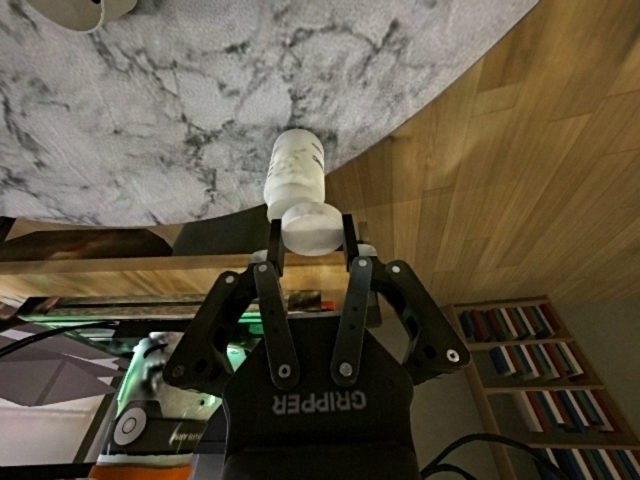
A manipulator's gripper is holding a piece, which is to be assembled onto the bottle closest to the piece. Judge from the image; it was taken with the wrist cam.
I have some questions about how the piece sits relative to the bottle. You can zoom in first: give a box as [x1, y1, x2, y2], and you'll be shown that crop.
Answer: [220, 120, 370, 270]
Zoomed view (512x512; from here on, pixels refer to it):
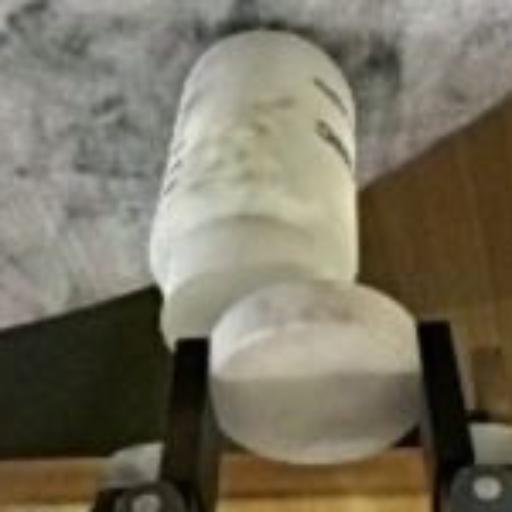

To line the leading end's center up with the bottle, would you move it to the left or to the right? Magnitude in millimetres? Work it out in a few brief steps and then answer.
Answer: Leading end at (316, 357), bottle at (248, 332)
Gap along the axis ≈ 12.6 mm
Pushed straight on, it lands at (317, 316)
Its miss has a component of 68.2 px to the right
Scale that way ≈ 4.32 px/mm
Offset = 68.2 / 4.32 = 15.8 mm
Final answer: 15.8 mm left

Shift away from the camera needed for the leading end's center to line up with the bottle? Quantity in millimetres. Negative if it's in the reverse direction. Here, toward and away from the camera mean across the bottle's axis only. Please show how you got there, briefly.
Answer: Leading end at (316, 357), bottle at (248, 332)
Gap along the axis ≈ 12.6 mm
Pushed straight on, it lands at (317, 316)
Its miss has a component of 19.9 px nearer to the camera
Scale that way ≈ 3.02 px/mm
Offset = 19.9 / 3.02 = 6.6 mm
Final answer: 6.6

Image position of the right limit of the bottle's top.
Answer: (335, 337)

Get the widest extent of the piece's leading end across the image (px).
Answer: 214

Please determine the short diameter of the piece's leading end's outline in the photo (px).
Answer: 145

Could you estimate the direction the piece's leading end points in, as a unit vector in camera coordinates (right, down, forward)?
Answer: [-0.03, -0.78, 0.62]

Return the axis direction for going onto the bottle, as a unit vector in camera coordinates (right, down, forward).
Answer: [0.00, -0.79, 0.62]

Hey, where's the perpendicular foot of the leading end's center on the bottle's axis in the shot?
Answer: (244, 373)

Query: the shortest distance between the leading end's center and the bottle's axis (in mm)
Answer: 17.1
